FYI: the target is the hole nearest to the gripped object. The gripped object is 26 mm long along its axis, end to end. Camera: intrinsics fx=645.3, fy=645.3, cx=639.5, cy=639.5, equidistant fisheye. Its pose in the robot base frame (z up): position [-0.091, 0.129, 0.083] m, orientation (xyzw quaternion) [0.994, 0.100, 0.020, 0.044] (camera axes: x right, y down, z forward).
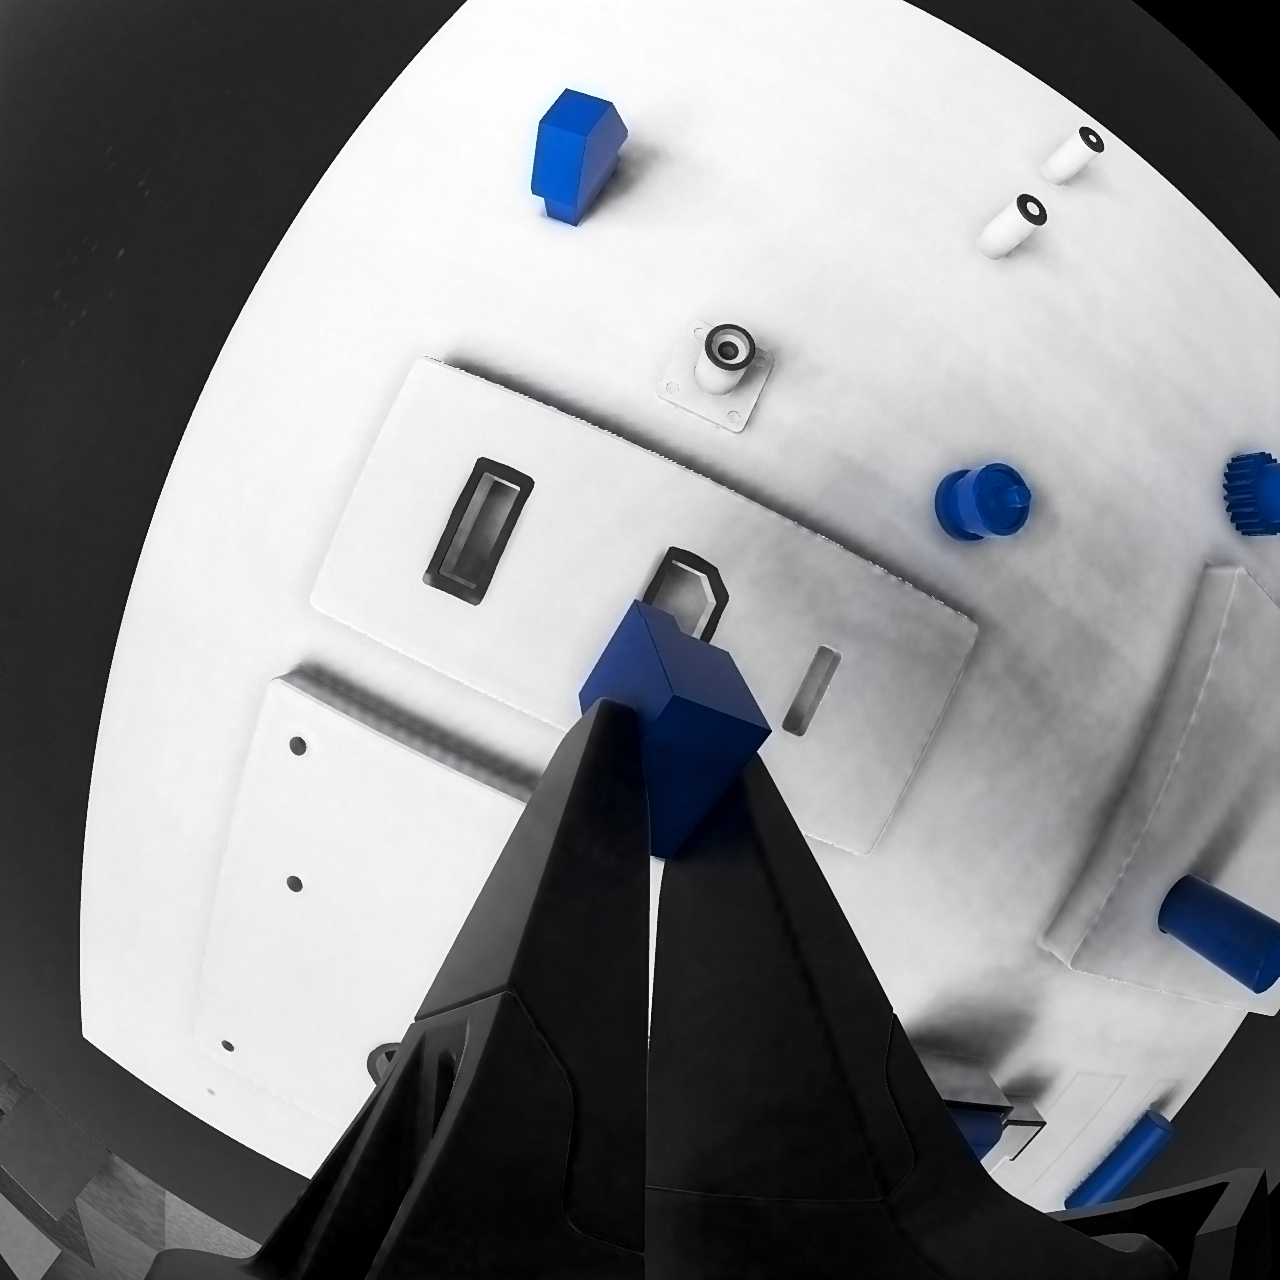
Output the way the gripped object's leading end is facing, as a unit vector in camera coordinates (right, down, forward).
[-0.18, -0.50, 0.85]
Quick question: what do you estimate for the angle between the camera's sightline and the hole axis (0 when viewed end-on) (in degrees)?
6
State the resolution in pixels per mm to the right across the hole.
5.9
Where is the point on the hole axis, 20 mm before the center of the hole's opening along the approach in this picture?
[689, 629]
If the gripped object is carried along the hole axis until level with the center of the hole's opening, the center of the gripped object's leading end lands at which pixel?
[629, 643]
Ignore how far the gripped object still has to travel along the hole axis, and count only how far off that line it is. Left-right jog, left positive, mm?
-8 mm
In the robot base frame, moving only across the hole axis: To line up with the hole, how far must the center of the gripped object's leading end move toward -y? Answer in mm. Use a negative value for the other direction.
-5
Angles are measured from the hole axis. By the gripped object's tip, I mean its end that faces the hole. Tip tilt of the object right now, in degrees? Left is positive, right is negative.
+9°
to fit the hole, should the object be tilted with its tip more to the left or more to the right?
right
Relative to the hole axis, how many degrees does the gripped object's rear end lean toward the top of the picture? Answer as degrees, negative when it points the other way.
-25
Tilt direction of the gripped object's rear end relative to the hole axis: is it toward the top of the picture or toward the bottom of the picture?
Down
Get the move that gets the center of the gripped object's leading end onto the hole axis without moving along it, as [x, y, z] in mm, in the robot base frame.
[7.1, 5.4, 0.0]
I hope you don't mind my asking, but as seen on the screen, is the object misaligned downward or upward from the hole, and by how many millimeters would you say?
Downward, 4 mm
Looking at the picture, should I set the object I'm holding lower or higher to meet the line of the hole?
higher
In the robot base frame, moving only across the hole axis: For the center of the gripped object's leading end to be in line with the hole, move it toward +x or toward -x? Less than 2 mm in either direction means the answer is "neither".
+x
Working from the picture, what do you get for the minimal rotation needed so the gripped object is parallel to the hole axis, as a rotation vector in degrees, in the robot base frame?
[-23, -14, 0]
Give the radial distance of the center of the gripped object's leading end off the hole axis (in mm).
9
